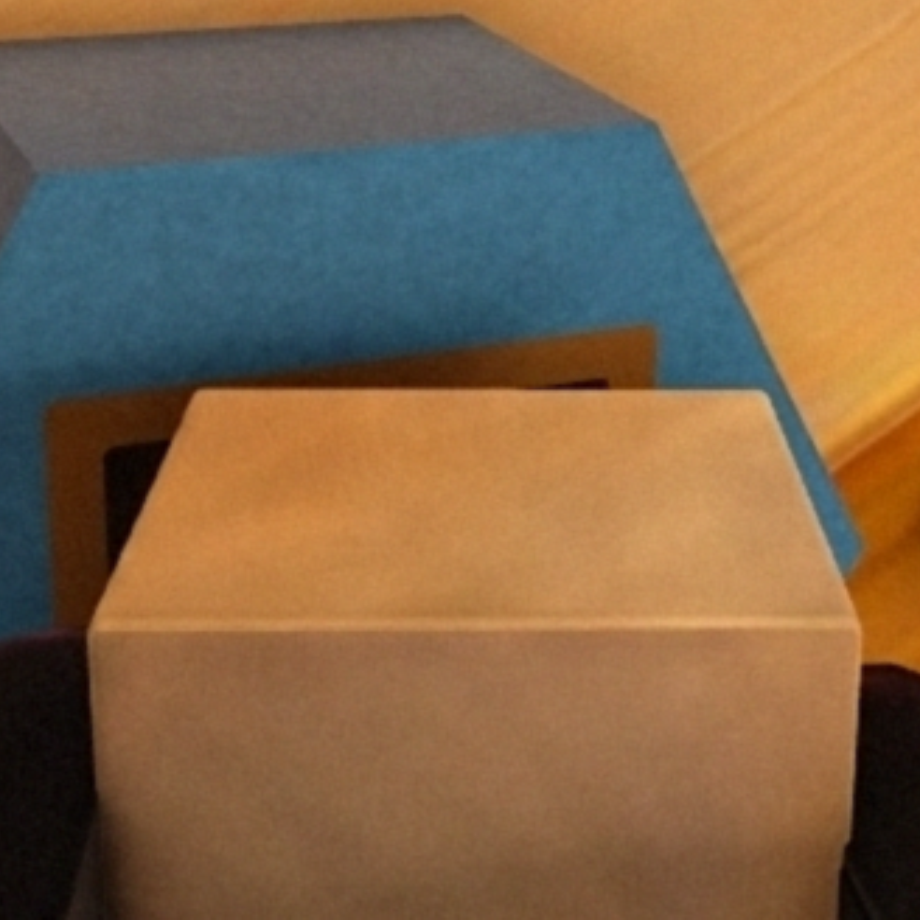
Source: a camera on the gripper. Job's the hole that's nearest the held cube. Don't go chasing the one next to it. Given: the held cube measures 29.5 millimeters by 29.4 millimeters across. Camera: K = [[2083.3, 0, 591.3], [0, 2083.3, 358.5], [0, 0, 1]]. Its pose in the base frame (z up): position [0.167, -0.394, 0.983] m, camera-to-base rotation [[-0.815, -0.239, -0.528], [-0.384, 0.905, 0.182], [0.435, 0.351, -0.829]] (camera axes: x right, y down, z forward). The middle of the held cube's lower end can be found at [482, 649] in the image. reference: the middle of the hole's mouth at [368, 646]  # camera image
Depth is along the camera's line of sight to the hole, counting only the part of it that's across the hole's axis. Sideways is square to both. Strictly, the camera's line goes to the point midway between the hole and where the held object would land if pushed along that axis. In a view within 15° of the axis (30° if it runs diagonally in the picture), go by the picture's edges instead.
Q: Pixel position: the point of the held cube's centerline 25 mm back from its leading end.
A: [478, 902]
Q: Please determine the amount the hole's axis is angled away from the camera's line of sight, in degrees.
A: 35°
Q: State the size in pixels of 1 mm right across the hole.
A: 16.5
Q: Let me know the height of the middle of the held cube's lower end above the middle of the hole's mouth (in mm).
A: 16.8 mm
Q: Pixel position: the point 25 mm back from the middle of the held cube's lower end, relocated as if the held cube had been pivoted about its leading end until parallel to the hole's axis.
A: [708, 918]
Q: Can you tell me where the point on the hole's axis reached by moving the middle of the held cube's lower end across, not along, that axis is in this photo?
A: [474, 790]
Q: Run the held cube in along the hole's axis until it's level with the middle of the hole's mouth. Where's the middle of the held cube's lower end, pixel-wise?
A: [372, 518]
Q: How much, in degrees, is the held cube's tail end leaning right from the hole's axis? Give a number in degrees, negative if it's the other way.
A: -17
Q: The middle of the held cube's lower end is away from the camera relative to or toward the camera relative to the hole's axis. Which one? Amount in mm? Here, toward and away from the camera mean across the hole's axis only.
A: toward, 7.2 mm
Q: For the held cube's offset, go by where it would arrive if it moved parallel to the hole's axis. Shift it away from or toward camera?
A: Away
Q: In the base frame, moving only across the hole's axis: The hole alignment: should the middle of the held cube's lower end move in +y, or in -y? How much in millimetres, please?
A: +y, 8.2 mm
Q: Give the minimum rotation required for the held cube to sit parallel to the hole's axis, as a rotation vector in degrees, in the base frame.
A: [4, -24, 0]
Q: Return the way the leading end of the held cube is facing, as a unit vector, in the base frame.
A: [-0.40, -0.07, -0.91]
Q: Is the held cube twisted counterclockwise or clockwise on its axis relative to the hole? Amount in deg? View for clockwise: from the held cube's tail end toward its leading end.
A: 0°
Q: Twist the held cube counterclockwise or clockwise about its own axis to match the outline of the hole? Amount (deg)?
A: 0°
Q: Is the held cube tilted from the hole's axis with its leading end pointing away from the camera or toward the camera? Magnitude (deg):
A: away, 18°
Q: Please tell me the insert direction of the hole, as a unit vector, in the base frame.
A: [0.00, 0.00, -1.00]
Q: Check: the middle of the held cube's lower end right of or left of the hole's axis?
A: right
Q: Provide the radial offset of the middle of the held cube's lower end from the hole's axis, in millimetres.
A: 8.8 mm
